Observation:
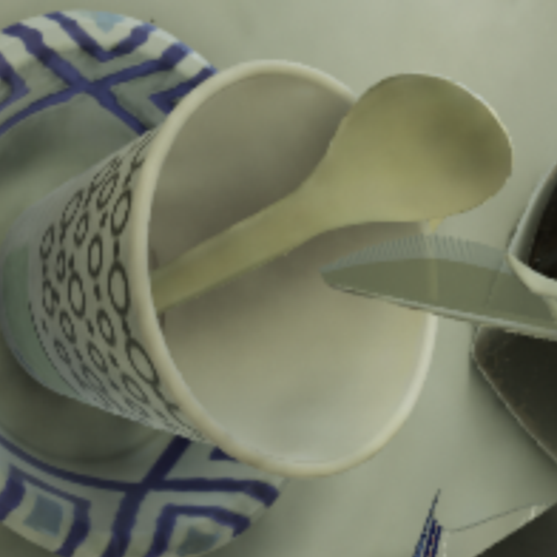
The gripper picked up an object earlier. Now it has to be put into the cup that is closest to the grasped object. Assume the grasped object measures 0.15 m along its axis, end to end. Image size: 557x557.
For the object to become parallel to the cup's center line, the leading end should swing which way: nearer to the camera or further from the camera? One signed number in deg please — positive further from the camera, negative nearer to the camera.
-8

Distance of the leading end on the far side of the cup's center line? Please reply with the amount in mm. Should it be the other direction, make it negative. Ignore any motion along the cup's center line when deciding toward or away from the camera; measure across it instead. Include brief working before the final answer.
Leading end at (320, 275), cup at (309, 267)
Gap along the axis ≈ 3.2 mm
Pushed straight in, it lands at (311, 276)
Its miss has a component of 0.7 px further from the camera
Scale that way ≈ 3.34 px/mm
Offset = 0.7 / 3.34 = 0.2 mm
Final answer: 0.2

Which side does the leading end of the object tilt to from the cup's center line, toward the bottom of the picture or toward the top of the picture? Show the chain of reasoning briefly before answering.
Leading end at (320, 275)
50 mm back along its center line: (485, 313)
If it were straight, that would be at (504, 249)
The difference has a component of 58.8 px toward the bottom of the picture
At about 5.72 px/mm, that's 58.8 / 5.72 = 10.3 mm
Its rear end leans asin(10.3 / 50) = 12° that way, so its leading end points toward the top of the picture
Final answer: up

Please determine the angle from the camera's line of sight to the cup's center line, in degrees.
42°

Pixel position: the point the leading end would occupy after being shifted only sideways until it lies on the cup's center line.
(318, 266)
